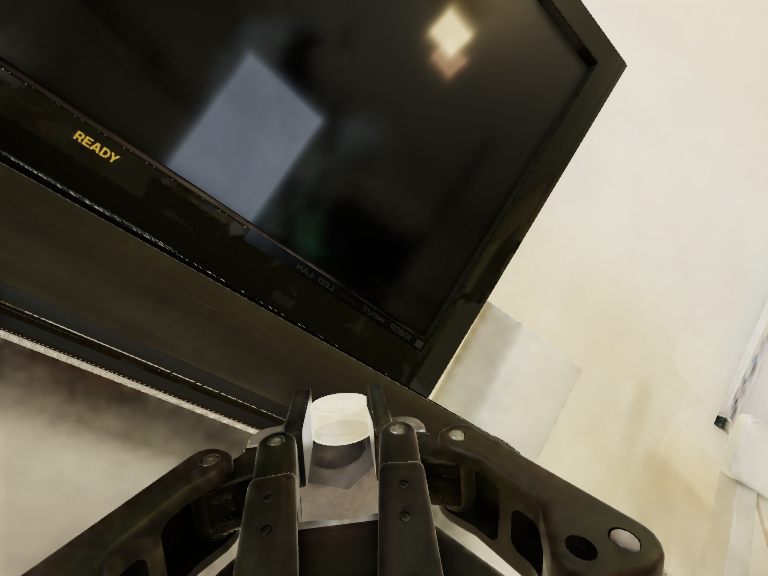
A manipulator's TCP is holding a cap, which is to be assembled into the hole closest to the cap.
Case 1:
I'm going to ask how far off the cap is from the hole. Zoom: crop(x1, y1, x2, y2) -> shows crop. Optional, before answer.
crop(260, 360, 430, 530)
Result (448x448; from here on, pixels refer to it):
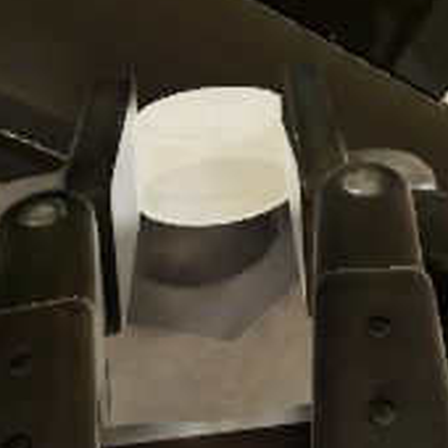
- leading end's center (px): (216, 187)
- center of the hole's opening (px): (198, 218)
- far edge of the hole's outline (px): (195, 160)
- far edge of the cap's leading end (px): (214, 157)
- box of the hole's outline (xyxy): [113, 160, 281, 286]
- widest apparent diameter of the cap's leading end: 163 px
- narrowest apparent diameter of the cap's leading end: 67 px
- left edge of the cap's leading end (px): (134, 198)
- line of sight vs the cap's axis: 67°
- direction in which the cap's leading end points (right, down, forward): [0.06, 1.00, 0.02]
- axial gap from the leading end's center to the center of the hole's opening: 8 mm
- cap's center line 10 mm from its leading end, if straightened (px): (214, 138)
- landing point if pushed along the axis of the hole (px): (218, 226)
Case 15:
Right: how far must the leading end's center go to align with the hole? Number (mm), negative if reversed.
-3
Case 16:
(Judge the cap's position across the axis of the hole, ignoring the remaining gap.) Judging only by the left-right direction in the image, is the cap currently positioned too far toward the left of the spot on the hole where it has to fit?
No
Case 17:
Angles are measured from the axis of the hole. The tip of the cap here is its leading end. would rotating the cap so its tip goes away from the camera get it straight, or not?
yes
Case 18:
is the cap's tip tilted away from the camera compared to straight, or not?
no
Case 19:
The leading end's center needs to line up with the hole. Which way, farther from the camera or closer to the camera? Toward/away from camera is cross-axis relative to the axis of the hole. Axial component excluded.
farther
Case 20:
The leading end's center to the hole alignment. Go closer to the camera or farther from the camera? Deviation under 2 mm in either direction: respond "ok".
farther
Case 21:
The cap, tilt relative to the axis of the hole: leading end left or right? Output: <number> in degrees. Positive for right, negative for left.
0
